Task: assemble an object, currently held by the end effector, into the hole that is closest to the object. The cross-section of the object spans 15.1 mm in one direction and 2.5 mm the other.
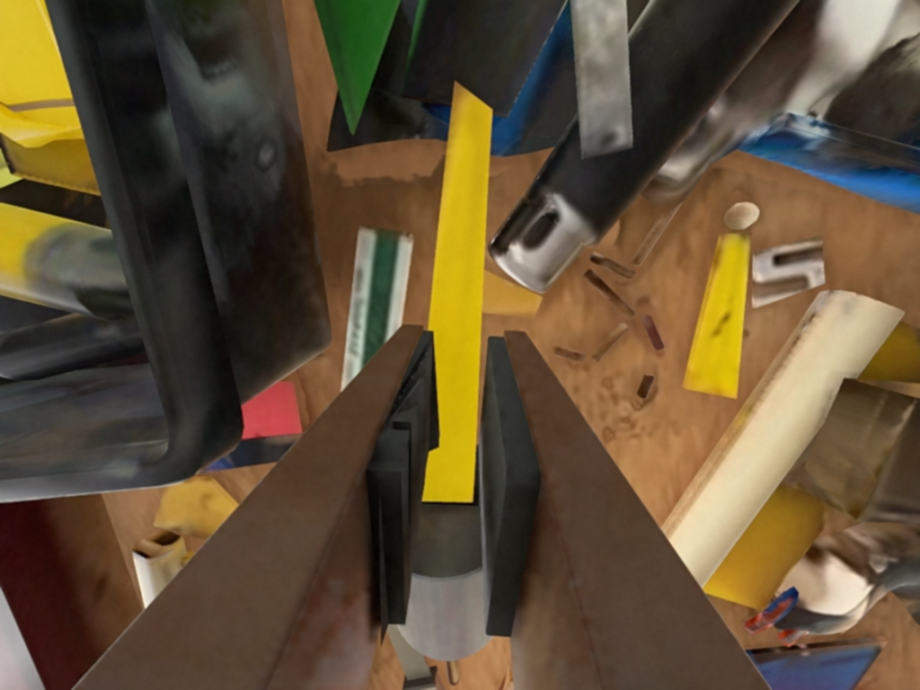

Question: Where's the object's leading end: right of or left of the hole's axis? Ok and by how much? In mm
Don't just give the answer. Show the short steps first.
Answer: Leading end at (441,497), hole at (444,494)
Gap along the axis ≈ 4.3 mm
Pushed straight in, it lands at (442,508)
Its miss has a component of 2.7 px left
Scale that way ≈ 3.86 px/mm
Offset = 2.7 / 3.86 = 0.7 mm
Answer: 0.7 mm left

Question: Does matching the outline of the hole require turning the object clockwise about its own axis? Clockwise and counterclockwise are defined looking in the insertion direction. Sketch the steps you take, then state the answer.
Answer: Across its leading end, its midline runs from (411,497) to (472,497)
Matched to the hole, that would run from (411,494) to (472,500)
So it's rolled about 7° counterclockwise
Answer: yes

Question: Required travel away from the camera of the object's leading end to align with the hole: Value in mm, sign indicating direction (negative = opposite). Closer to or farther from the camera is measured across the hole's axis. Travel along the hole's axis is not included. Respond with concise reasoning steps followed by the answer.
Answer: Leading end at (441,497), hole at (444,494)
Gap along the axis ≈ 4.3 mm
Pushed straight in, it lands at (442,508)
Its miss has a component of 13.5 px towards the camera
Scale that way ≈ 3.55 px/mm
Offset = 13.5 / 3.55 = 3.8 mm
Answer: +3.8

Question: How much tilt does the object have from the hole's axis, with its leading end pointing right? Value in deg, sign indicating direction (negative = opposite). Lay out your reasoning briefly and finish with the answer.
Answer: Leading end at (441,497)
50 mm back along its center line: (457,297)
If it were straight, that would be at (428,312)
The difference has a component of 31.6 px right
At about 5.45 px/mm, that's 31.6 / 5.45 = 5.8 mm
Its back end leans asin(5.8 / 50) = 7° that way, so its leading end points left
Answer: -7

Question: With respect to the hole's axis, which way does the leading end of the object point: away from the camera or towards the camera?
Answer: towards

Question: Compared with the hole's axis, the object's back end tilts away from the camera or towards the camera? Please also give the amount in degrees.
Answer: 11° away

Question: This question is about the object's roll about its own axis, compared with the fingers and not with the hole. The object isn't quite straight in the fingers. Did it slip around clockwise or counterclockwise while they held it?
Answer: It slipped around counterclockwise, 6 degrees.

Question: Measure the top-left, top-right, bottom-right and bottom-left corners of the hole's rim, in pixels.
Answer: (412,483), (479,486), (479,506), (407,502)

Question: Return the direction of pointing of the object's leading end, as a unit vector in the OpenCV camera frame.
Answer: [-0.08, 0.95, 0.31]

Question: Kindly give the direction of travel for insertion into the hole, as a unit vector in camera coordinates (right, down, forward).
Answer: [0.01, 0.87, 0.50]

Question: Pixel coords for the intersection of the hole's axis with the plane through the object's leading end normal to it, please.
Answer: (443,483)
